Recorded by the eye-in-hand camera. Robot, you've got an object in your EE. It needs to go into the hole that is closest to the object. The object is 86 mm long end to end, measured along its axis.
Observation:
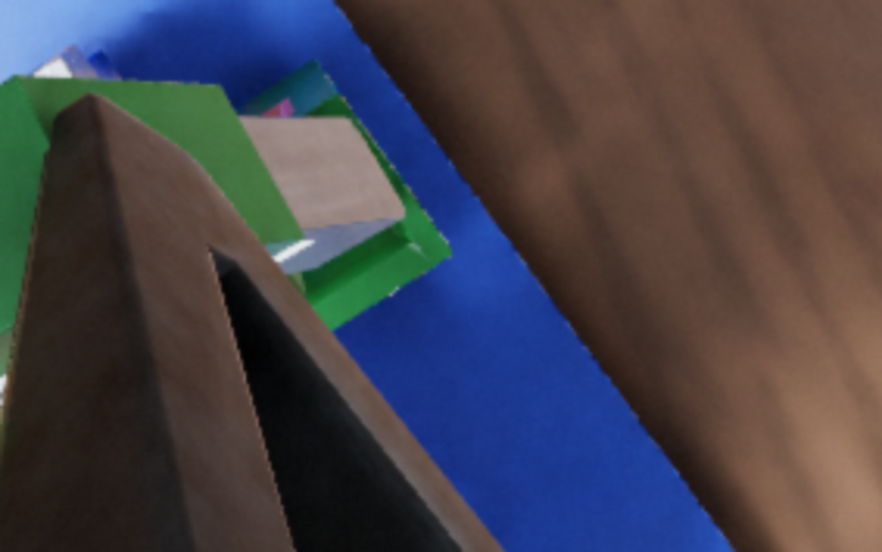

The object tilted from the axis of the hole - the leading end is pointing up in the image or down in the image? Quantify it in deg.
down, 6°
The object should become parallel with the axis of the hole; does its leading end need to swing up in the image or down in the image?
up
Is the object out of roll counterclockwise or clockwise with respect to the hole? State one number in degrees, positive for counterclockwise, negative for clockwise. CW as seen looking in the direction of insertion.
-2
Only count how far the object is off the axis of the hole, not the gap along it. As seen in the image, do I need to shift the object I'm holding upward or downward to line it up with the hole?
downward
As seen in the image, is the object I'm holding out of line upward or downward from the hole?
upward
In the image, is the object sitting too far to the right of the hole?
Yes
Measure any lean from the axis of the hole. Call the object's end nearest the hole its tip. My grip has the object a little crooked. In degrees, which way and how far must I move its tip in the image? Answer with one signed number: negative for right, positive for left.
26°
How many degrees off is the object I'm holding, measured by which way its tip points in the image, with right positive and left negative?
26°
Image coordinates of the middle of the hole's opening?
[320, 221]
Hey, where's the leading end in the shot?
[347, 191]
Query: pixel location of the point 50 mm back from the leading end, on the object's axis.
[169, 207]
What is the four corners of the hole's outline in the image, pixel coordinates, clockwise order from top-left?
[233, 204], [335, 137], [408, 239], [305, 305]
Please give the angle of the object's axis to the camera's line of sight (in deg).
21°
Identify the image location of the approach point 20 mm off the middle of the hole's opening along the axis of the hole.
[331, 254]
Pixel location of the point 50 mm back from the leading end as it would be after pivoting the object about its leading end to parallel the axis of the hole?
[392, 283]
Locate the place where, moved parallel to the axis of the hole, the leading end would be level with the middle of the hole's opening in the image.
[342, 180]
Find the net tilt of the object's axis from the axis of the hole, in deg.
26°
